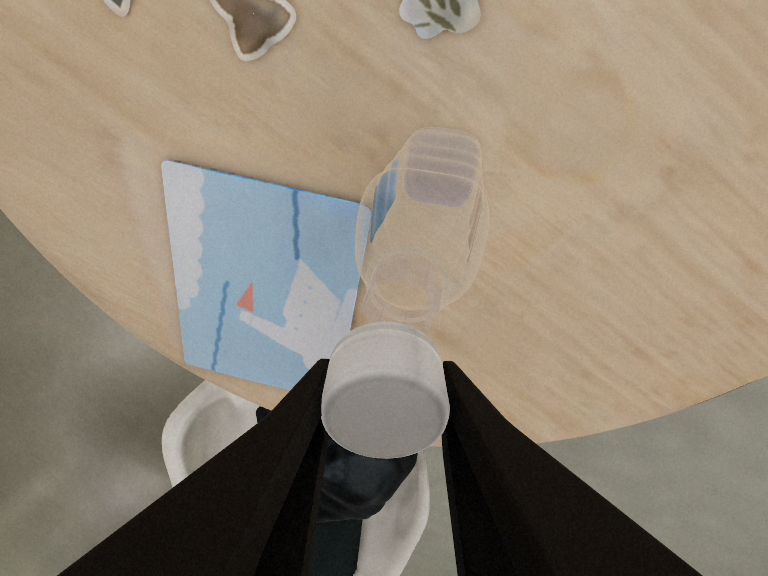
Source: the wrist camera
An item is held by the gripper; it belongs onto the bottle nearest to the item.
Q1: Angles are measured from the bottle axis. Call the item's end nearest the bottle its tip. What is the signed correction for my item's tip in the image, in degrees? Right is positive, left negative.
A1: 10°
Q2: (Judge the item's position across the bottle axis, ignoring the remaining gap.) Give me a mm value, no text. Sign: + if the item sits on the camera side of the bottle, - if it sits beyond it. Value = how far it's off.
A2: -2.0
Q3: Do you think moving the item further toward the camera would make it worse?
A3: No
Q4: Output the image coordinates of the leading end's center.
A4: (385, 361)
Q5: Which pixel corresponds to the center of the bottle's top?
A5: (399, 309)
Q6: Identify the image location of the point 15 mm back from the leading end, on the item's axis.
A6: (384, 400)
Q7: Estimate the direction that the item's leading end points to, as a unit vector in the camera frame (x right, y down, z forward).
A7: [0.02, -0.51, 0.86]
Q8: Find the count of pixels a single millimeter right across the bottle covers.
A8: 2.9
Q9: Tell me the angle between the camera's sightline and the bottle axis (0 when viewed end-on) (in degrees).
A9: 35
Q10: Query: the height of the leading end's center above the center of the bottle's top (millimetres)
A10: 24.9
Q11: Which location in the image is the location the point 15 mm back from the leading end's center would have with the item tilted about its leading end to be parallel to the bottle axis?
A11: (375, 400)
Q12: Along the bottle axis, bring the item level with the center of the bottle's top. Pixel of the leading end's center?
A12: (399, 314)
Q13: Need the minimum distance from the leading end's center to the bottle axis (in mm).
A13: 2.1
